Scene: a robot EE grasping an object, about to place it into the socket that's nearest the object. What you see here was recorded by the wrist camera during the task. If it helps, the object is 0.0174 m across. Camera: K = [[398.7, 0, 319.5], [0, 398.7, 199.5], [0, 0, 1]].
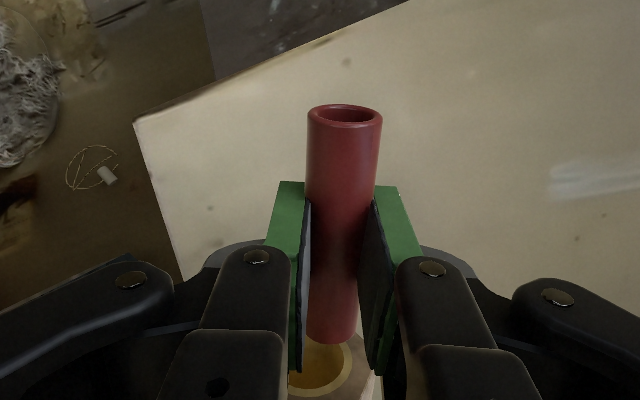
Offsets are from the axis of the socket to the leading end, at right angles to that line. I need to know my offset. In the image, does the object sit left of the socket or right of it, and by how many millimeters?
Right of it, 5.6 mm
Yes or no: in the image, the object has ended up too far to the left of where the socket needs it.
No
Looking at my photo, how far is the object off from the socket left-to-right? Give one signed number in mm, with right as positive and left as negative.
+5.6 mm
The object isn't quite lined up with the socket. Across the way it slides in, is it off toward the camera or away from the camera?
away
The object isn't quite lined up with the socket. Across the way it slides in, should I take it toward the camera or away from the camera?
toward
